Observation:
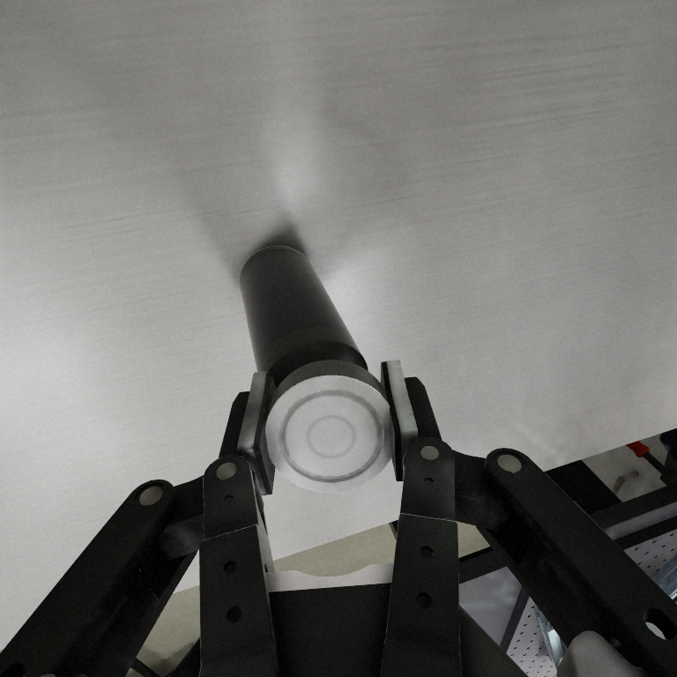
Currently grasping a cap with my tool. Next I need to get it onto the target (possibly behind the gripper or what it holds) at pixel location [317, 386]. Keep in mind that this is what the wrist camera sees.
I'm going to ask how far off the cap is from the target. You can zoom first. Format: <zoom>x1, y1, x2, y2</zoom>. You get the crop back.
<zoom>220, 290, 430, 500</zoom>
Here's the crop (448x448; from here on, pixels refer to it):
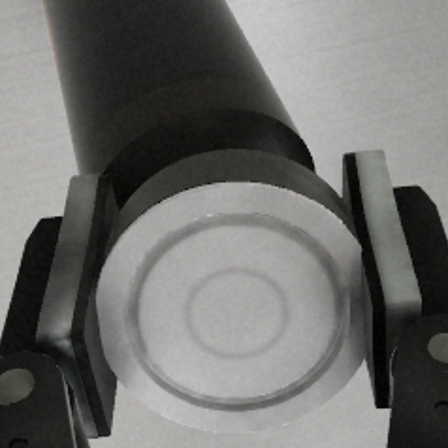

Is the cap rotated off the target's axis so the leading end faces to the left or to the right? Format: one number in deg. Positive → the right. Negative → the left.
9

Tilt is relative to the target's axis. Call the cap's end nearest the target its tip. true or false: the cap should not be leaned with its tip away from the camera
true

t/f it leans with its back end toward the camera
true

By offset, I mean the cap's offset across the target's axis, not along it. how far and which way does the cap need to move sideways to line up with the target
1 mm left

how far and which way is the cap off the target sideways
1 mm right

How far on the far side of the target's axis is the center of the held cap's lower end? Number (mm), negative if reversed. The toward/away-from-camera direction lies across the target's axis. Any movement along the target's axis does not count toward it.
-2

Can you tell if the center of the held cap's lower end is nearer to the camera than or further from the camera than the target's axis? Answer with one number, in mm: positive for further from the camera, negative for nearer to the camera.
-2

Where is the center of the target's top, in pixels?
(206, 205)

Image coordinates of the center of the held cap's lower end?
(235, 270)

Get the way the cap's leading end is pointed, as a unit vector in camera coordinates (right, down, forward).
[-0.03, -0.31, 0.95]

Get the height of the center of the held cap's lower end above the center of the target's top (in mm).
18

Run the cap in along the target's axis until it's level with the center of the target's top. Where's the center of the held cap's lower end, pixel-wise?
(207, 198)
